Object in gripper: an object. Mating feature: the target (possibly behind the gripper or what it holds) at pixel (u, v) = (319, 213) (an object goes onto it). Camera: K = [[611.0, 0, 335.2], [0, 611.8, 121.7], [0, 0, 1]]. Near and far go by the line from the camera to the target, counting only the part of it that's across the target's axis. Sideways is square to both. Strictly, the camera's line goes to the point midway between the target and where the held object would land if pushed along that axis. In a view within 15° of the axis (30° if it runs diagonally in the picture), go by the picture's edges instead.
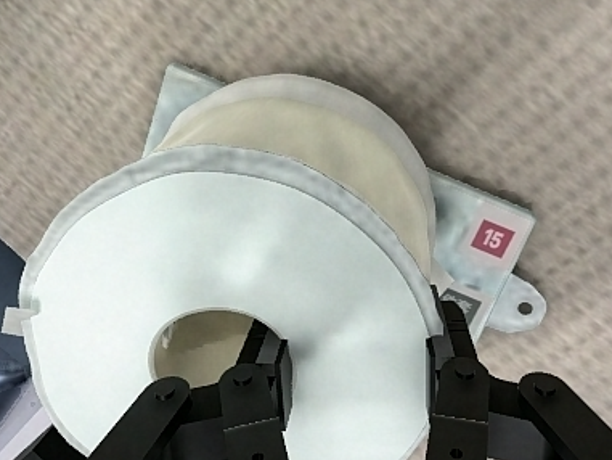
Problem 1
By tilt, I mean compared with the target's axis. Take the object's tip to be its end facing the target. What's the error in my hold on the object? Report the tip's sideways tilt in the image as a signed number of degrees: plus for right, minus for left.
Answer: -4.1°
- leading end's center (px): [281, 215]
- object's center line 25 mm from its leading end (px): [268, 242]
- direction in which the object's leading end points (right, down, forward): [0.13, -0.29, 0.95]
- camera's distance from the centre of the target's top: 27.8 cm
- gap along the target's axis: 7.5 mm
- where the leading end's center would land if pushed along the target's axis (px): [286, 208]
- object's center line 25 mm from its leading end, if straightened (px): [264, 240]
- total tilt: 4.2 deg
